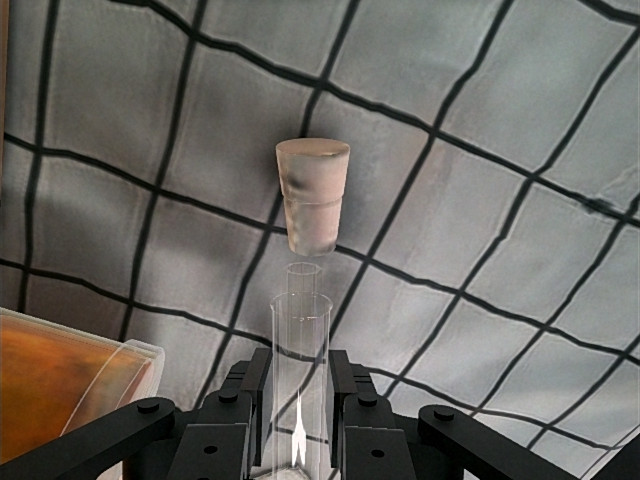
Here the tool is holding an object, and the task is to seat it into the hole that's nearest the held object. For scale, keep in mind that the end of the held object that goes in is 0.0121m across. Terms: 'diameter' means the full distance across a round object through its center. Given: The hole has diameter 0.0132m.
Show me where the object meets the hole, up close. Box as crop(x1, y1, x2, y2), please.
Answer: crop(200, 180, 390, 370)
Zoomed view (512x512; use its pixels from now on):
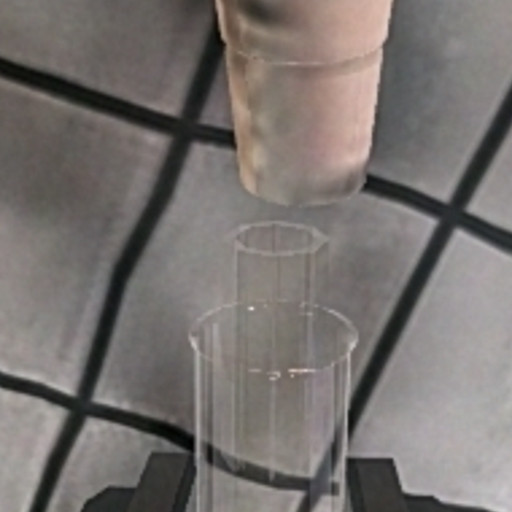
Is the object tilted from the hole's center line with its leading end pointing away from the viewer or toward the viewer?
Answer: away
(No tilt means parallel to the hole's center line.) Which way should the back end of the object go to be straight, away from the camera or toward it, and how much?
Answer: Away from the camera, 10 degrees.
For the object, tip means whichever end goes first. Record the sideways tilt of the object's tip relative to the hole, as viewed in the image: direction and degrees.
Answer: Right, 2°
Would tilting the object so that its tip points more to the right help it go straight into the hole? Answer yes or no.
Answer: no
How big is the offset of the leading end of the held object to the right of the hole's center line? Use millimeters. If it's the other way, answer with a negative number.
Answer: -3.3
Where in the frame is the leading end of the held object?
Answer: (276, 237)
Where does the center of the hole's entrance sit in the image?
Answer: (303, 178)
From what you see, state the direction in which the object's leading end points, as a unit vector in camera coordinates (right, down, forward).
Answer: [0.03, -0.96, -0.27]
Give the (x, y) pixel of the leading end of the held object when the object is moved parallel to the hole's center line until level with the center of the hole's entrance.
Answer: (275, 177)
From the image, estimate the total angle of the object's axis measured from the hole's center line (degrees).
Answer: 10°
